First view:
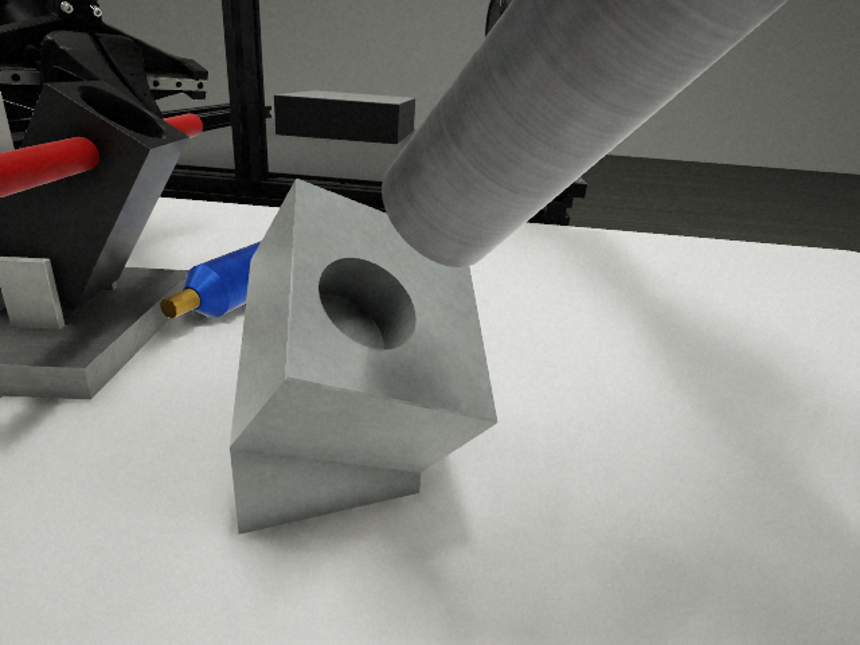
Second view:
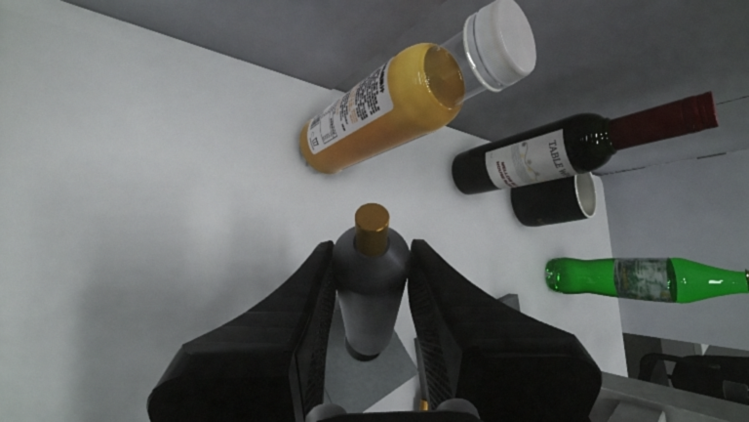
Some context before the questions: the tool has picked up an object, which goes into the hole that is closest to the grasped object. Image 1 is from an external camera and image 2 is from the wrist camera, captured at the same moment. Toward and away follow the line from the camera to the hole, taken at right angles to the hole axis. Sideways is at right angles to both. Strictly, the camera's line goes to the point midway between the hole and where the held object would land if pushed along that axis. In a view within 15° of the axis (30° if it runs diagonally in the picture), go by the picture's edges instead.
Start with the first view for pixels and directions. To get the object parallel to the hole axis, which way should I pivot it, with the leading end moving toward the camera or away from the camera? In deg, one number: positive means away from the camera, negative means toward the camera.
-9

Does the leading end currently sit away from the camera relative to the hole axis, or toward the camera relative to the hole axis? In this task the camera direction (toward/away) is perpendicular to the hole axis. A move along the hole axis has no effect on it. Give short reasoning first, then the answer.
Leading end at (436, 214), hole at (369, 302)
Gap along the axis ≈ 35.3 mm
Pushed straight in, it lands at (361, 302)
Its miss has a component of 5.5 px toward the camera
Scale that way ≈ 2.66 px/mm
Offset = 5.5 / 2.66 = 2.1 mm
=> Toward
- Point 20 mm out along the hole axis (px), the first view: (408, 256)
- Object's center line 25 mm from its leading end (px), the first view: (506, 139)
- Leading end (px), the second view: (369, 330)
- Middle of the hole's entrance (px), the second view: (364, 339)
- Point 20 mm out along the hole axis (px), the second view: (365, 336)
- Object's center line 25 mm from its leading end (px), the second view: (369, 318)
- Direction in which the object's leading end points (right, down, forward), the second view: [-0.02, 0.58, 0.82]
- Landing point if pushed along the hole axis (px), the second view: (367, 335)
